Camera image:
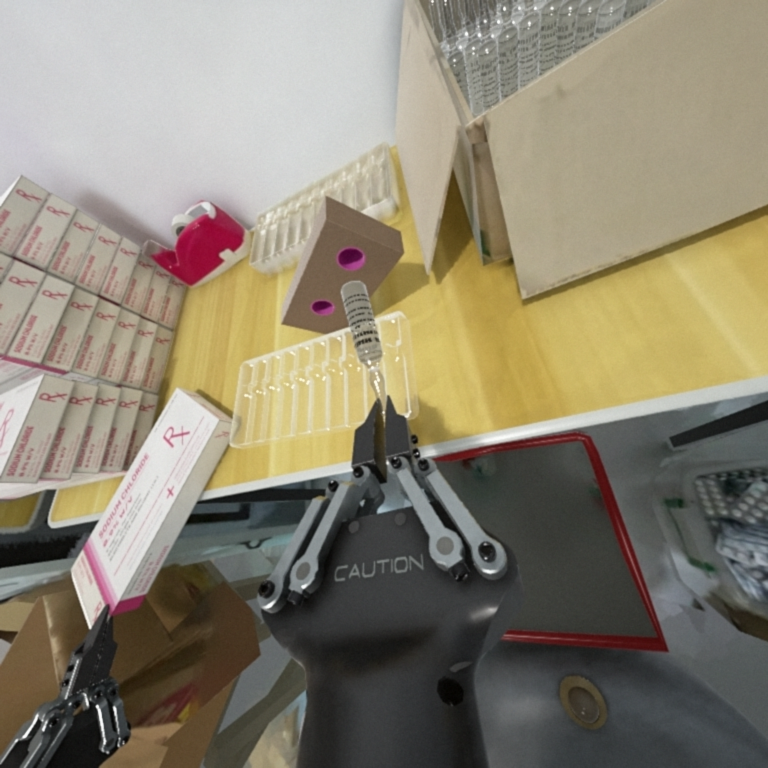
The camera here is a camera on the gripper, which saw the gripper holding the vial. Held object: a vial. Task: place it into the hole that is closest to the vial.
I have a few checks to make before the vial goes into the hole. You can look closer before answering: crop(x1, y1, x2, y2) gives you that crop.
crop(280, 210, 440, 370)
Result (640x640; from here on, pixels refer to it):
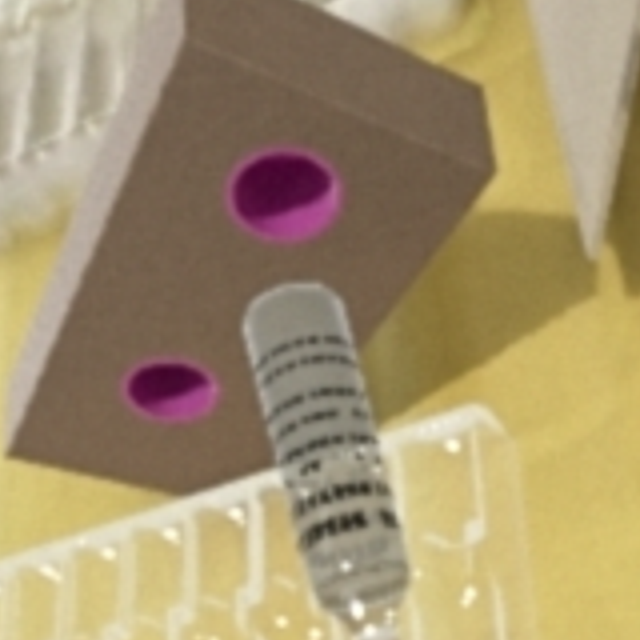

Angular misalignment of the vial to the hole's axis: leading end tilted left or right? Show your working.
Leading end at (291, 309)
50 mm back along its center line: (360, 574)
If it were straight, that would be at (307, 554)
The difference has a component of 52.3 px right
At about 6.09 px/mm, that's 52.3 / 6.09 = 8.6 mm
Its tail end leans asin(8.6 / 50) = 10° that way, so its leading end points left
So: left

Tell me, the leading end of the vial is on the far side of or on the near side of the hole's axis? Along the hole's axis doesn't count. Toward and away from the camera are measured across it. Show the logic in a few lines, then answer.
Leading end at (291, 309), hole at (284, 197)
Gap along the axis ≈ 23.9 mm
Pushed straight in, it lands at (284, 209)
Its miss has a component of 12.0 px to the far side
Scale that way ≈ 4.34 px/mm
Offset = 12.0 / 4.34 = 2.8 mm
So: far side

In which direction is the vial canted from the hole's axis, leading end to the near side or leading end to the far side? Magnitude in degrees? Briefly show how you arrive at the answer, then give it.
If it were straight, the vial would be seen about 48° from end-on
It's seen about 61° from end-on
Its tail end leans 61 - 48 = 13° to the far side, so its leading end points to the near side
So: near side, 13 degrees

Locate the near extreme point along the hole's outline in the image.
(281, 153)

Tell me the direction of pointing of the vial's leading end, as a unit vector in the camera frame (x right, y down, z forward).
[-0.25, -0.95, 0.17]

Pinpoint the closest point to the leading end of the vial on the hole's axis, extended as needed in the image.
(291, 298)

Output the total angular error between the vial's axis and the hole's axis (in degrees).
16 degrees
